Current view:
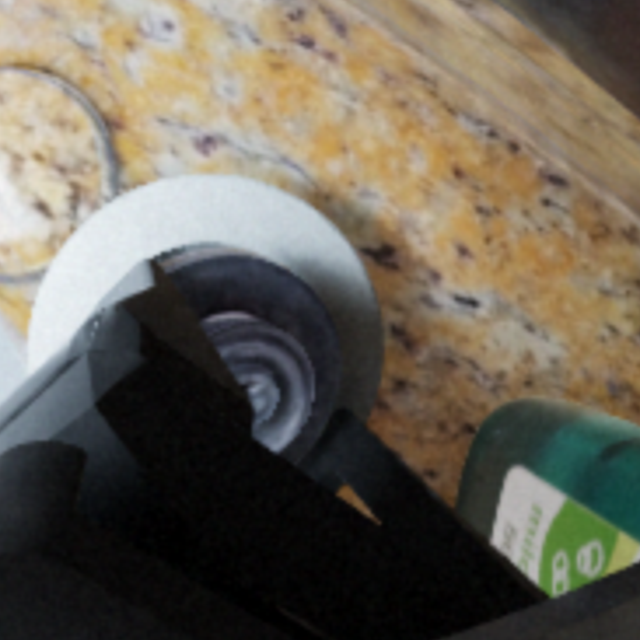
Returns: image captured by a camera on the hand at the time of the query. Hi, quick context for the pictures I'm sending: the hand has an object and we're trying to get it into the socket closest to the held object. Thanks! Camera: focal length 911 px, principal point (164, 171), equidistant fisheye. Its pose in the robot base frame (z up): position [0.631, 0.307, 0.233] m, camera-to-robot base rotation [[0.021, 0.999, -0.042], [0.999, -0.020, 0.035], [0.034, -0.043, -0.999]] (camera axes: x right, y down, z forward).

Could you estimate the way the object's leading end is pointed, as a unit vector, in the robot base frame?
[-0.08, -0.22, -0.97]
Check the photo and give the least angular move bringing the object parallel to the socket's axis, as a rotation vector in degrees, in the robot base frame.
[13, -4, 0]
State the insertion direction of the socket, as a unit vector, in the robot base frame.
[0.00, 0.00, -1.00]
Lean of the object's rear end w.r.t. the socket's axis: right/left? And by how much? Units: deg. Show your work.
Leading end at (217, 372)
10 mm back along its center line: (234, 384)
If it were straight, that would be at (222, 381)
The difference has a component of 11.9 px right
At about 5.32 px/mm, that's 11.9 / 5.32 = 2.2 mm
Its rear end leans asin(2.2 / 10) = 13° that way, so its leading end points left
Final answer: 13 degrees right
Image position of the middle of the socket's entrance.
(209, 355)
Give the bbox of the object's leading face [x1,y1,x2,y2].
[93, 247, 331, 489]
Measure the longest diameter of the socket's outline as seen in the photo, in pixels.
226
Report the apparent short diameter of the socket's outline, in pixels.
220
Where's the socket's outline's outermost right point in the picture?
(320, 352)
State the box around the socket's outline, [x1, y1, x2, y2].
[96, 242, 319, 463]
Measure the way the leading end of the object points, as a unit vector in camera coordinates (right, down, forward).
[-0.26, -0.03, 0.97]
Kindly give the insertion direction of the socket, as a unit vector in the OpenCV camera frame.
[-0.03, 0.04, 1.00]
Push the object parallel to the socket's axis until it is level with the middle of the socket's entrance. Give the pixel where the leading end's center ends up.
(207, 354)
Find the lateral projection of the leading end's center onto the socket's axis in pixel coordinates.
(218, 373)
